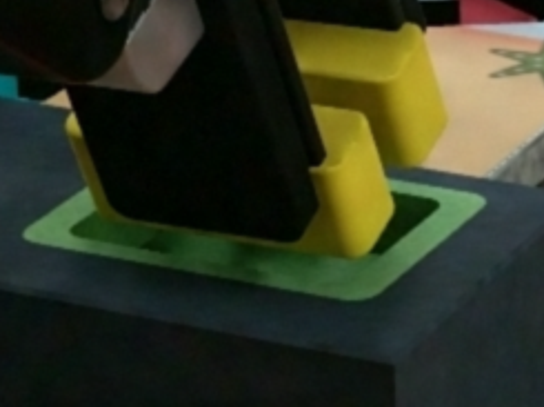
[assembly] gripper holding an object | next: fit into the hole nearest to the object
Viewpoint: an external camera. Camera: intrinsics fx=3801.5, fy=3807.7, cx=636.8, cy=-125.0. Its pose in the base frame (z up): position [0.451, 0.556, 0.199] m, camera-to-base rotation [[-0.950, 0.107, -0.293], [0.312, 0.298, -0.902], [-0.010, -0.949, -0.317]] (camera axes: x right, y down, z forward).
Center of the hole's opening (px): (256, 217)
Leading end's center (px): (273, 166)
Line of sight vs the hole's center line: 67°
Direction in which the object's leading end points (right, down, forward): [0.19, 0.77, 0.61]
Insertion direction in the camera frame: [0.01, 0.95, 0.32]
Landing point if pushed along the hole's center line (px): (276, 219)
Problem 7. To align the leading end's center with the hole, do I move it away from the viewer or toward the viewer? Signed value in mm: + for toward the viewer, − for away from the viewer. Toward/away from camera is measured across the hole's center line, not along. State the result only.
-1
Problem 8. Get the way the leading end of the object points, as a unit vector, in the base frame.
[-0.27, -0.26, -0.92]
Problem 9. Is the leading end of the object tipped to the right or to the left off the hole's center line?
Right
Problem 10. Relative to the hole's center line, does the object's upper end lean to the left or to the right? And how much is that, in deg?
Left, 12°
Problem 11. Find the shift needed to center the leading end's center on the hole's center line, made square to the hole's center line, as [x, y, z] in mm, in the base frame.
[1.8, -1.3, 0.0]
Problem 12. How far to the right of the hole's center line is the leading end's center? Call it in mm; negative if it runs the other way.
2
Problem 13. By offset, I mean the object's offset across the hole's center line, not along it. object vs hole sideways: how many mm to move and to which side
2 mm, left
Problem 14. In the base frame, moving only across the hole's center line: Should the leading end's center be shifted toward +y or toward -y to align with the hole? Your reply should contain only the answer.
-y
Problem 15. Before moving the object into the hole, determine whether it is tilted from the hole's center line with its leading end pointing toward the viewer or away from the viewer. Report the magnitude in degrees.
Away, 19°
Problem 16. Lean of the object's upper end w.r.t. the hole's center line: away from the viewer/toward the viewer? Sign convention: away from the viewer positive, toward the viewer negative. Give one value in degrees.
-19
